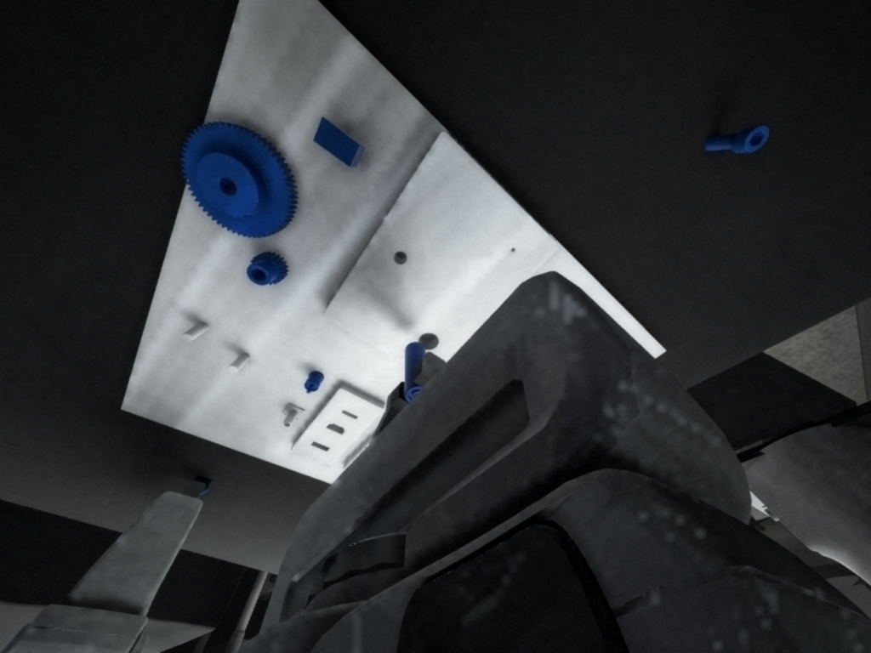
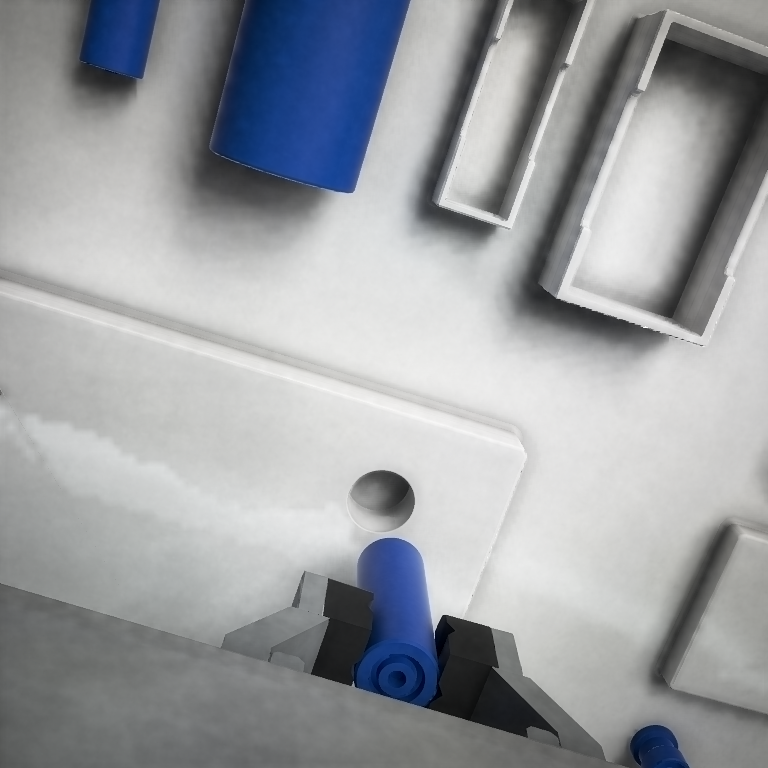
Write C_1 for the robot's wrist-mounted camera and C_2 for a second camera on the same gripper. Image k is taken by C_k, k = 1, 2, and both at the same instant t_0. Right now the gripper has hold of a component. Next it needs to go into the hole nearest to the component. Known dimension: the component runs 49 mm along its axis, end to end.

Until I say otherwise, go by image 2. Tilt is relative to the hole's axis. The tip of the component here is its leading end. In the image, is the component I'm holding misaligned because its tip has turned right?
Yes

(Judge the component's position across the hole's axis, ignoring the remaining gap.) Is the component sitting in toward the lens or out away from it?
out

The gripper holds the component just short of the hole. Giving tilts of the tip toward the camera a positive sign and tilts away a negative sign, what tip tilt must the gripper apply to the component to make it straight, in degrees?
+4°

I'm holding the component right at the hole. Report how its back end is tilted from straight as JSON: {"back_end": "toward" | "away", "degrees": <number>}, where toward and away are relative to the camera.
{"back_end": "toward", "degrees": 4}

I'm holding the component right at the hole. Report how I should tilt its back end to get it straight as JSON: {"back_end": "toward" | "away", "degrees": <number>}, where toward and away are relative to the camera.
{"back_end": "away", "degrees": 4}
